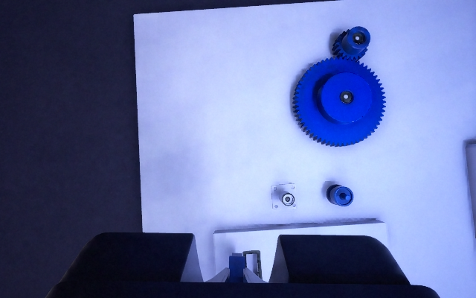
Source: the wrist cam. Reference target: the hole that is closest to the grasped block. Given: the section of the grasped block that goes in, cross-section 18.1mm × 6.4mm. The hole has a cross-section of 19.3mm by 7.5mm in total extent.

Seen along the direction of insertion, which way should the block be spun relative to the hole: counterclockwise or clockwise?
It should be spun counterclockwise.
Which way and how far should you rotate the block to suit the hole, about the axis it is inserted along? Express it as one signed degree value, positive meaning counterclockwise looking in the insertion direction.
+6°
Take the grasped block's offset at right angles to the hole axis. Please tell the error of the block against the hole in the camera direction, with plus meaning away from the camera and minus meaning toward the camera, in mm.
-5.3 mm
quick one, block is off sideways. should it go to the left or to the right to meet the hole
to the right
